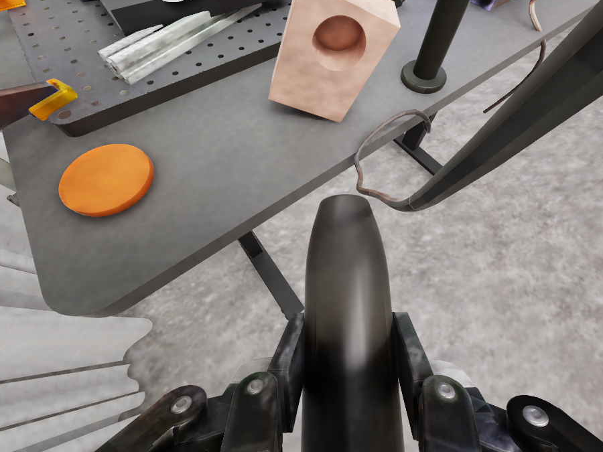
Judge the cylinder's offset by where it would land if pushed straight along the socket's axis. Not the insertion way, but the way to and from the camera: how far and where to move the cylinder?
7.8 mm closer to the camera
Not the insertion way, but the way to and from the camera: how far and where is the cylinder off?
7.8 mm too far from the camera
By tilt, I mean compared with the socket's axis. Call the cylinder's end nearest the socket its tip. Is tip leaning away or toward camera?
toward
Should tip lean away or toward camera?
away
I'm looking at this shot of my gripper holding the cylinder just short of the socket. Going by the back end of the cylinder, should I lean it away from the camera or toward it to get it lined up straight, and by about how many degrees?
Toward the camera, 9.5°
